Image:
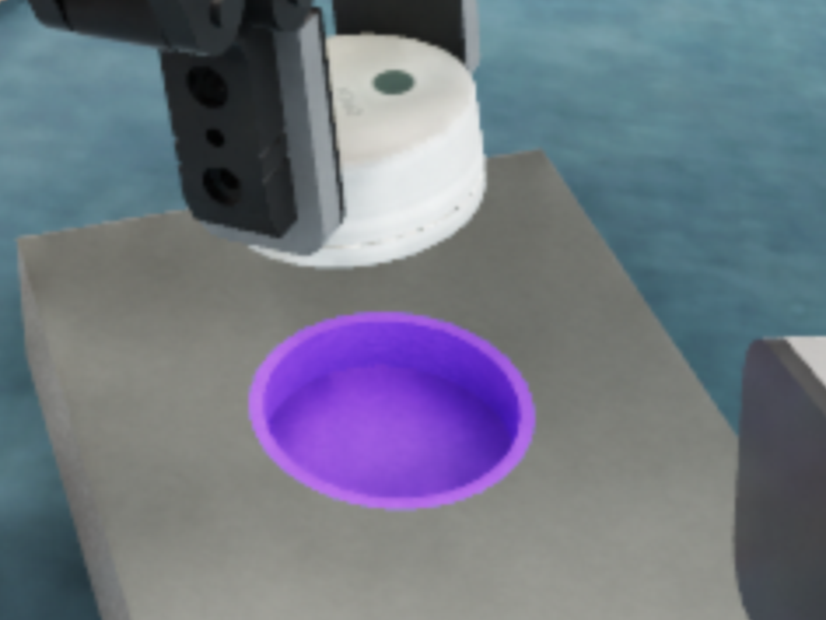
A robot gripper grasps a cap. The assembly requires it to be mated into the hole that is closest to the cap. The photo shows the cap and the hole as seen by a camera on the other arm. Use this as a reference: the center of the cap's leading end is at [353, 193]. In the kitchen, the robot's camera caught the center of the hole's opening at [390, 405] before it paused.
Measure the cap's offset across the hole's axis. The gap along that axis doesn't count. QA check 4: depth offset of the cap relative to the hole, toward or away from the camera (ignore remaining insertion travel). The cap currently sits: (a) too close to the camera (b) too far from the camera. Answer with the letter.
b
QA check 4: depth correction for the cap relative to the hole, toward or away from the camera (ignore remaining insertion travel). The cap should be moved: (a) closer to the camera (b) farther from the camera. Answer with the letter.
a
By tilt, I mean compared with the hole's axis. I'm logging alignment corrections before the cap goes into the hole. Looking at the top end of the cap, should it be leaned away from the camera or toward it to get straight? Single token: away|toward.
toward
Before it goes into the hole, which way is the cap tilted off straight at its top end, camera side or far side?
Far side
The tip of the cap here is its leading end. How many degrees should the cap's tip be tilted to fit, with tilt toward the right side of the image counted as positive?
-8°
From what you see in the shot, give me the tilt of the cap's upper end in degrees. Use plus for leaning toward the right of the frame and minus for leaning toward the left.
-8°
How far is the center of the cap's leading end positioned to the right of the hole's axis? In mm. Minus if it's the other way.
-7.8
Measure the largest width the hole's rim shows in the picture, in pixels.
257
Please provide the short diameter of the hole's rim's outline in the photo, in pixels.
176
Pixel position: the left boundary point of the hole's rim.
[263, 396]
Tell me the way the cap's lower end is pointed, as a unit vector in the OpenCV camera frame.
[0.16, 0.84, 0.52]
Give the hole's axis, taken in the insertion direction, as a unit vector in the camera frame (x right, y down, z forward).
[0.03, 0.79, 0.61]
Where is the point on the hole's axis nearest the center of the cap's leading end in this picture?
[403, 201]
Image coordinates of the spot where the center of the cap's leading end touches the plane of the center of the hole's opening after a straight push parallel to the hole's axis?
[344, 396]
